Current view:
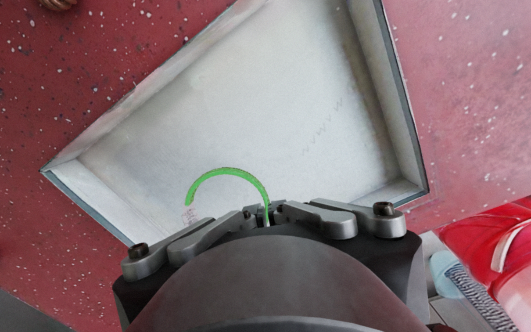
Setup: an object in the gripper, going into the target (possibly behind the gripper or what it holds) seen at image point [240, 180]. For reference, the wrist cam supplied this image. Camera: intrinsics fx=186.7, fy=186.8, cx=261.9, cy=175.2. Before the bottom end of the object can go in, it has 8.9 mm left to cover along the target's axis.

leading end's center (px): [228, 206]
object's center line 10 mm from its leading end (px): [226, 211]
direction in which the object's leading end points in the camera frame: [-0.03, -0.24, 0.97]
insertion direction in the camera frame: [0.00, -0.43, 0.90]
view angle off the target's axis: 27 deg
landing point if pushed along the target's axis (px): [229, 201]
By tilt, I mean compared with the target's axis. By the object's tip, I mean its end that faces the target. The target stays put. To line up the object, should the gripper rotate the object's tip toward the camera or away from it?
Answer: Rotate the tip 11° toward the camera.
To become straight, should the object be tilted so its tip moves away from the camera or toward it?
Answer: It should be tilted so its tip moves toward the camera.
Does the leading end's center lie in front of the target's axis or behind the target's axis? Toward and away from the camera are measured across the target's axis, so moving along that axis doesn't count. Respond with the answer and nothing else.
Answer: behind
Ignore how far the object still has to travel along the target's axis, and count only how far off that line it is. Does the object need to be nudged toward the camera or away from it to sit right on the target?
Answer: Toward it
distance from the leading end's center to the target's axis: 25.6 mm
